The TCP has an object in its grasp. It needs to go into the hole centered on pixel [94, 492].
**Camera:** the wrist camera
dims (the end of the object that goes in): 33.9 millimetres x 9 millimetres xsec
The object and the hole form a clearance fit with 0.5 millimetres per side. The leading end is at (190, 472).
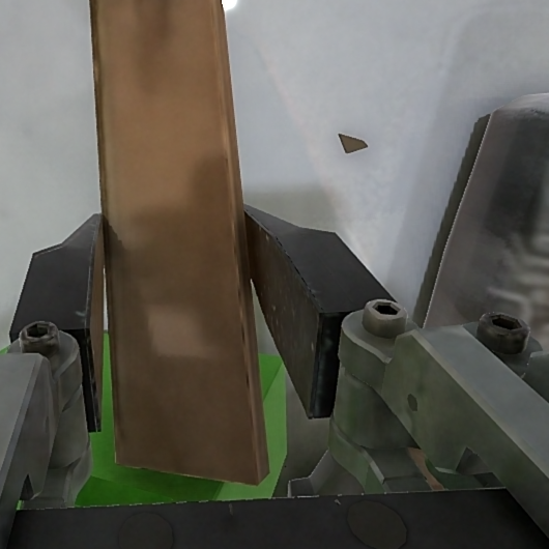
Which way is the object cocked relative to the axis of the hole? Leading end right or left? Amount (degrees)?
Left, 1 deg
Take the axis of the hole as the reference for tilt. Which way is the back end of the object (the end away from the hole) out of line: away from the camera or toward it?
Away from the camera
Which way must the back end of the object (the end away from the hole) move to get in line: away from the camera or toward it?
Toward it
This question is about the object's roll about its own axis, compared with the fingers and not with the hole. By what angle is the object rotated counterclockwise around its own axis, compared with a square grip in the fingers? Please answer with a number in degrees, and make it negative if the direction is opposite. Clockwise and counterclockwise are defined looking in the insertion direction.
-29
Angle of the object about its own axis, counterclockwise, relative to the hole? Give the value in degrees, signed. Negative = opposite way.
-2
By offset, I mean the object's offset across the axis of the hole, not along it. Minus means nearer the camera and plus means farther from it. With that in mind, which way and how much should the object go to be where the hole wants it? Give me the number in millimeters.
+2.3 mm
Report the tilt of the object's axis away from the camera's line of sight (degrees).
74 deg
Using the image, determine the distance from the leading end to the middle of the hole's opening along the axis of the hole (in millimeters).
5.0 mm
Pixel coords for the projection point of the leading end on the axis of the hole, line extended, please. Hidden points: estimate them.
(92, 473)
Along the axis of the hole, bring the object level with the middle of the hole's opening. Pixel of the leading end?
(191, 492)
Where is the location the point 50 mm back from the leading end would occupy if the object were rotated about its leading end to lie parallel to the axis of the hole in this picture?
(177, 255)
